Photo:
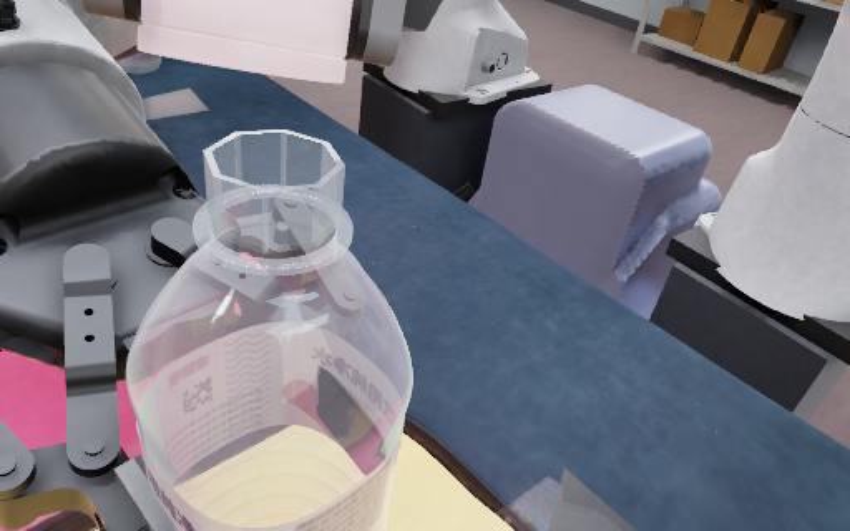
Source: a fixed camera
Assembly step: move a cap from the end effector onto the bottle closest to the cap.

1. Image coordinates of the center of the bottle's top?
(275, 157)
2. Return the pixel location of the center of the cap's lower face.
(245, 66)
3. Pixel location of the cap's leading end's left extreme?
(138, 49)
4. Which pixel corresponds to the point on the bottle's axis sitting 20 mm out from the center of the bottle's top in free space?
(274, 53)
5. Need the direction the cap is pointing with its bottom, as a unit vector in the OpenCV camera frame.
[-0.17, 0.94, 0.29]
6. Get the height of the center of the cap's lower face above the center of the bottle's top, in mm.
19.9 mm
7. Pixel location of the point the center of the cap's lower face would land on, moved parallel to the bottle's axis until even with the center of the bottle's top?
(249, 175)
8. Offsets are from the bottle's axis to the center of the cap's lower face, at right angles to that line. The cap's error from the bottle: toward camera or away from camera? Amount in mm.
Toward camera, 7.4 mm.
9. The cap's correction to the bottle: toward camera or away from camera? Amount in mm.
Away from camera, 7.4 mm.
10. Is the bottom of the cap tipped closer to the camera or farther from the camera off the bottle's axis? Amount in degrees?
closer, 17 degrees
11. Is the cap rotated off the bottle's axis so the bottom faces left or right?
left
